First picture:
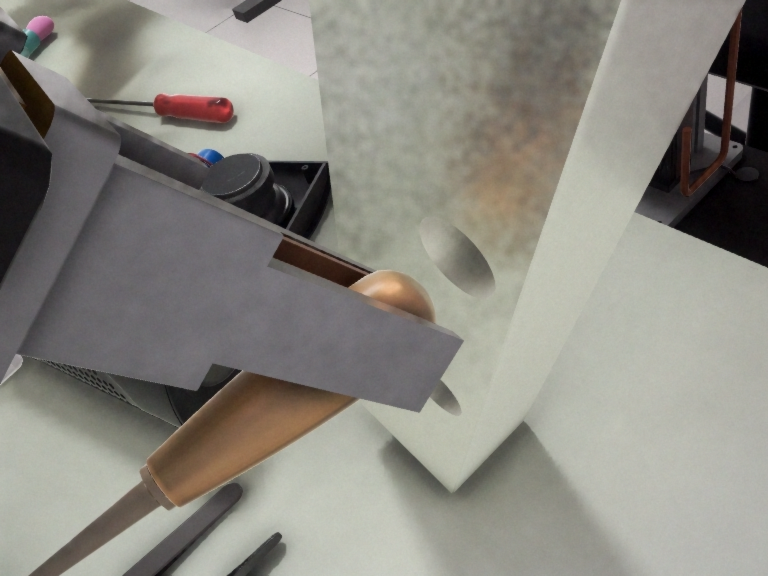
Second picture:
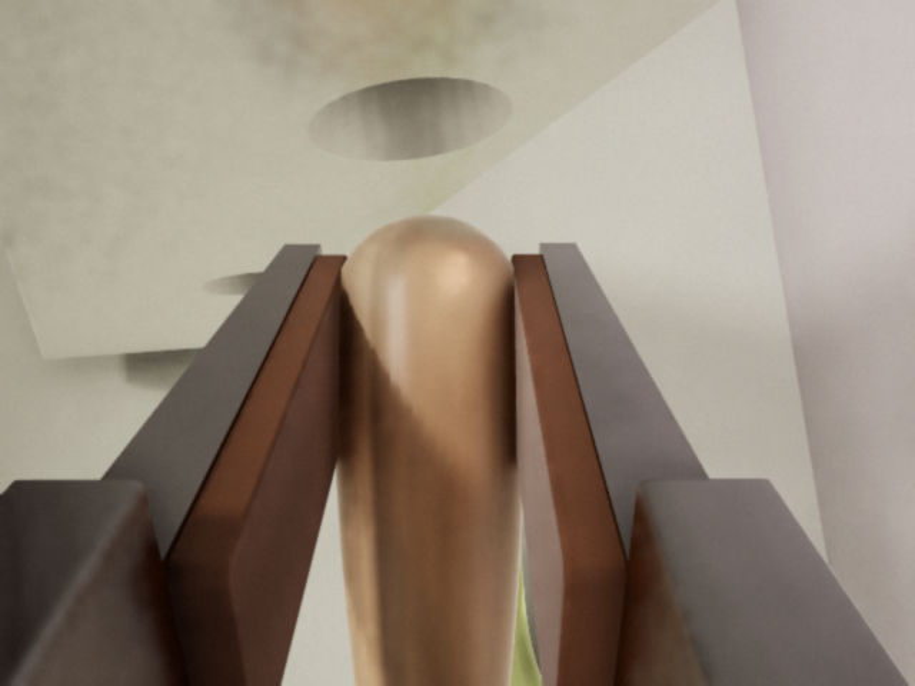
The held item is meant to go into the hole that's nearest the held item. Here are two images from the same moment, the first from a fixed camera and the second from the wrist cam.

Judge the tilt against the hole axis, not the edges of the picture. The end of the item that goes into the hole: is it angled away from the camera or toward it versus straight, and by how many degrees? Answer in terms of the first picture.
Toward the camera, 6°

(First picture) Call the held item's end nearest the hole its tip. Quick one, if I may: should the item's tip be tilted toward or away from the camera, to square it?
Away

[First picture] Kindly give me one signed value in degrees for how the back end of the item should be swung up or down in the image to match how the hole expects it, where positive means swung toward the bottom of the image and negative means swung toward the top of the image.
+5°

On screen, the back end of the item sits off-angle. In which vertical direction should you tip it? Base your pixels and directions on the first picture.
Down
